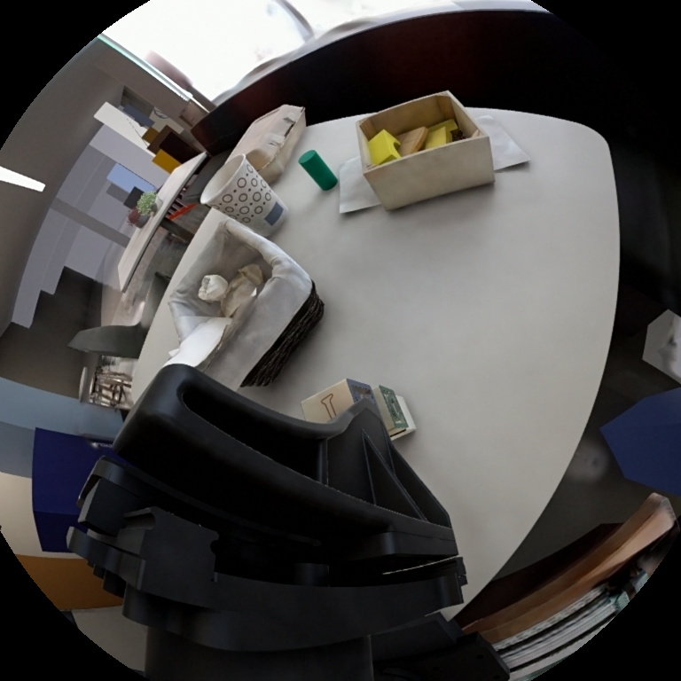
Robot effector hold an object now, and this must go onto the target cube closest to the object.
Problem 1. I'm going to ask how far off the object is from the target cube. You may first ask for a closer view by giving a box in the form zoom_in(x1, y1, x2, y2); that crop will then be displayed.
zoom_in(280, 340, 420, 480)
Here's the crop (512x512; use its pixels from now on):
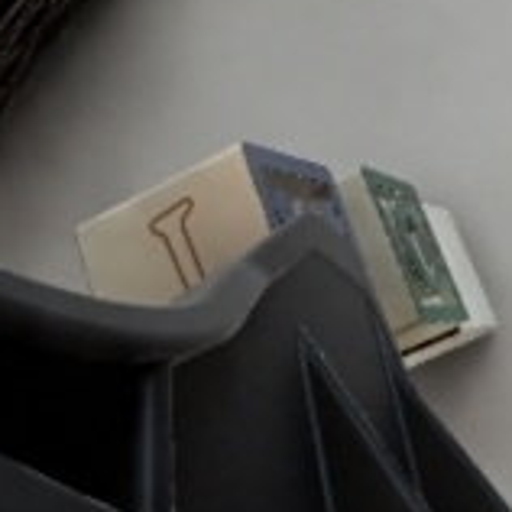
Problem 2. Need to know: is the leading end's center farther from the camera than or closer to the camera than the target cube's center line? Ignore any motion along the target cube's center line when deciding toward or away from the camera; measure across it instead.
farther
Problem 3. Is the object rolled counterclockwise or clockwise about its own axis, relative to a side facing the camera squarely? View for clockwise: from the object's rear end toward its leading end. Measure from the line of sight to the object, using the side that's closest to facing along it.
counterclockwise
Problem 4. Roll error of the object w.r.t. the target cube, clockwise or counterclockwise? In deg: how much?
1 deg clockwise
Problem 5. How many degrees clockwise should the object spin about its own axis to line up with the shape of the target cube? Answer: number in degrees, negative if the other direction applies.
-1
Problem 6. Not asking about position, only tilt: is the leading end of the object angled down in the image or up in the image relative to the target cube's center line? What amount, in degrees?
1 deg up
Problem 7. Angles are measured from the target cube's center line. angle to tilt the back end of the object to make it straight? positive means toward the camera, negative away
+2°
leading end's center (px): (281, 288)
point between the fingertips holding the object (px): (230, 280)
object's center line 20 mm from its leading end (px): (216, 285)
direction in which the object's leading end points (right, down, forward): [0.52, 0.26, 0.81]
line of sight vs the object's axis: 28 deg
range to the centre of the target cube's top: 17.1 cm
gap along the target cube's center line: 10.4 mm
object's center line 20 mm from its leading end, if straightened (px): (221, 284)
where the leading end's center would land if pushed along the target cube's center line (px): (307, 289)
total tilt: 2 deg
